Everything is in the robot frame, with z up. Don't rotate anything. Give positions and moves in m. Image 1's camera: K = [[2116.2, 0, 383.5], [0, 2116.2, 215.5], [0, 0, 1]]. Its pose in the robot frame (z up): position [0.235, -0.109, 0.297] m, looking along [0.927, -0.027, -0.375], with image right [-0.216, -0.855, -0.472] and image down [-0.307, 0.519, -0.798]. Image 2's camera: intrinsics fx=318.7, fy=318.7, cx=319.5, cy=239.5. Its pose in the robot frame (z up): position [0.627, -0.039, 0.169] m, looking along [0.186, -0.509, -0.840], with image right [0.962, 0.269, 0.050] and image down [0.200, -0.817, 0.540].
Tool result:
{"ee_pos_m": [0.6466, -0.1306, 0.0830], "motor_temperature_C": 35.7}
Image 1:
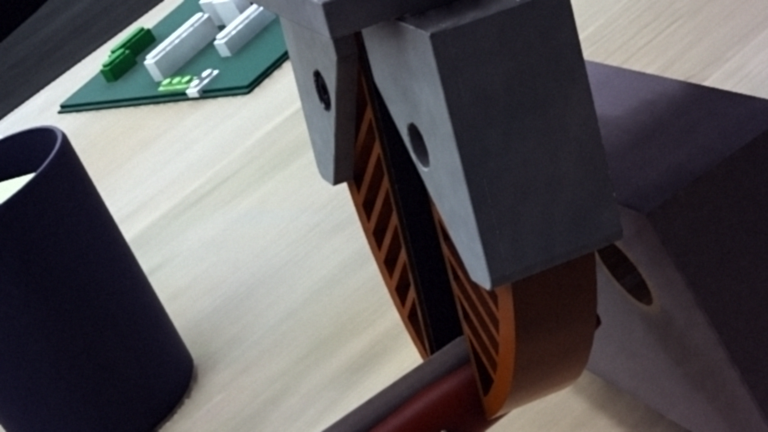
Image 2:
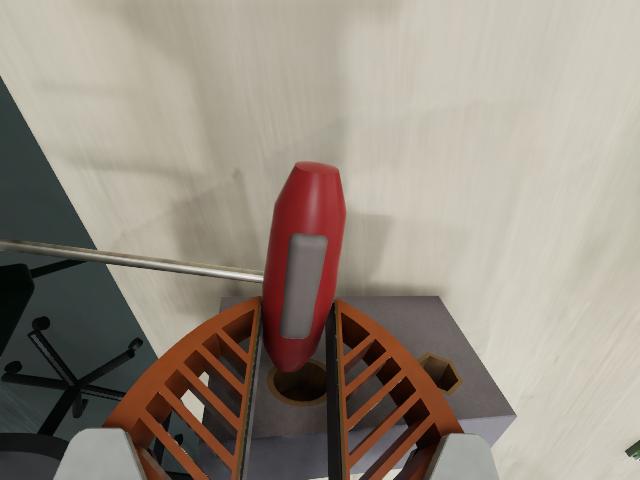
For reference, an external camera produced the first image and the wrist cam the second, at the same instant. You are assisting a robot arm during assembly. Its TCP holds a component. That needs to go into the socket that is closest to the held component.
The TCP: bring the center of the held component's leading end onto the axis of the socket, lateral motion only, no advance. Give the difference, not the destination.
[0.0069, 0.0010, -0.0009]
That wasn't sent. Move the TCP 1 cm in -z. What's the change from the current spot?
[0.0000, 0.0000, -0.0100]
